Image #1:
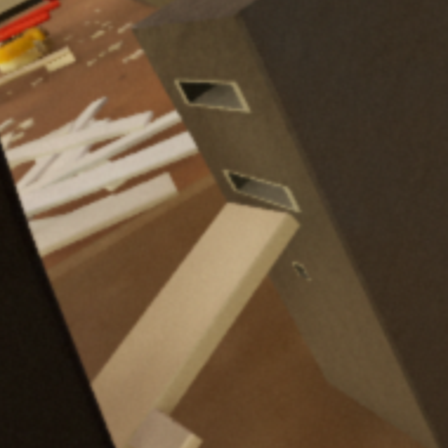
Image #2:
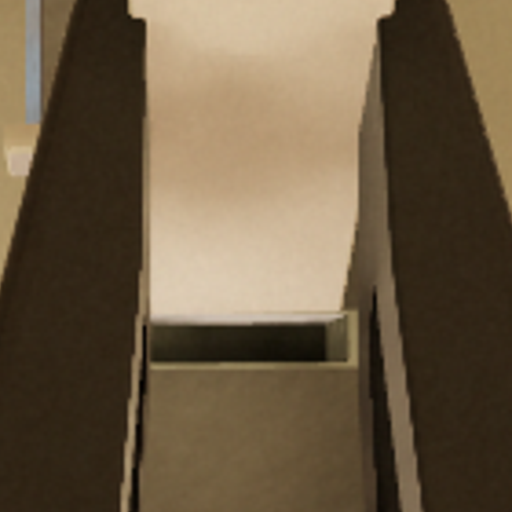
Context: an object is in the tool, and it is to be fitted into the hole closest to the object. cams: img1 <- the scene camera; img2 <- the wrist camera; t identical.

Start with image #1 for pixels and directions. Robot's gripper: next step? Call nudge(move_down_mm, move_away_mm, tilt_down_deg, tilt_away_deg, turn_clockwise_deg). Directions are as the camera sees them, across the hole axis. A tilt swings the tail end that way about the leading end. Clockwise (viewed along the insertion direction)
nudge(-2.6, -1.1, -14, -1, -1)
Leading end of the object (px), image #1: (262, 212)
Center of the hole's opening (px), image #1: (258, 189)
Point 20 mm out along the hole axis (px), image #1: (136, 286)
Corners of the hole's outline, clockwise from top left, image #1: (226, 171), (283, 187), (294, 209), (237, 190)
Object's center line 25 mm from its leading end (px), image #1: (145, 375)
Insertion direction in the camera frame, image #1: [0.73, -0.58, 0.37]
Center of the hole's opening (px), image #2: (248, 338)
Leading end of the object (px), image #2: (244, 295)
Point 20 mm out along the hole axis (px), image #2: (285, 320)
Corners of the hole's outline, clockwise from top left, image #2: (146, 314), (348, 313), (349, 363), (146, 364)
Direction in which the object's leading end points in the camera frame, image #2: [0.00, 0.38, 0.93]
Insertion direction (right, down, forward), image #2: [-0.10, 0.15, 0.98]
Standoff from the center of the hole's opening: 1.2 mm
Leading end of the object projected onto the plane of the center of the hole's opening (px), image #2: (243, 297)
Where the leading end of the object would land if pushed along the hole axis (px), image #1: (268, 206)
